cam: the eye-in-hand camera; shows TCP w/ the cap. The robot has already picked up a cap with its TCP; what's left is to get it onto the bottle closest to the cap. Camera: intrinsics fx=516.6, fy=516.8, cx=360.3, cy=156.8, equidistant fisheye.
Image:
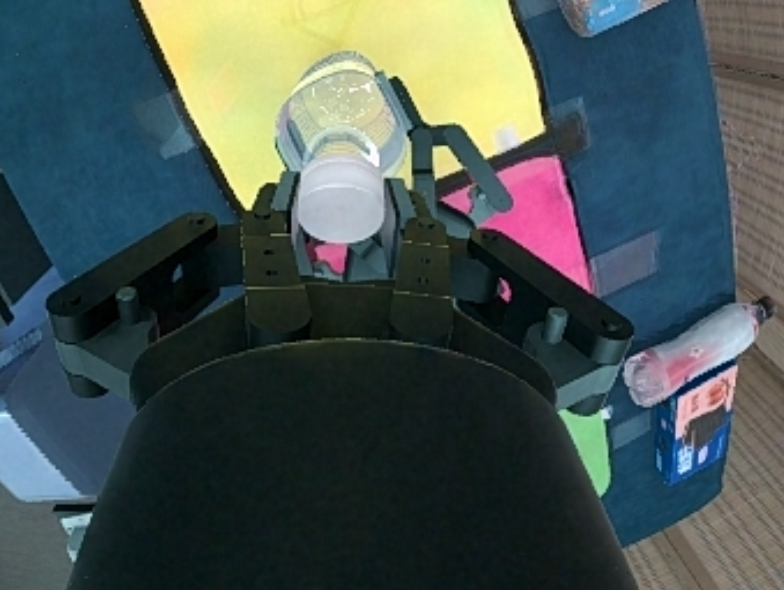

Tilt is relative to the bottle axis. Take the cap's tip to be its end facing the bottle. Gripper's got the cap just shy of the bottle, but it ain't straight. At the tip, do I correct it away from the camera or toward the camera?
Away

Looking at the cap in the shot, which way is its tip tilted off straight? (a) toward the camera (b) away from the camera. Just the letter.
a

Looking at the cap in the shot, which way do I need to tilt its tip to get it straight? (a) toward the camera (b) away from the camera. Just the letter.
b

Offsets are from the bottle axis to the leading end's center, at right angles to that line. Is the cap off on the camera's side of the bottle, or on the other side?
the other side
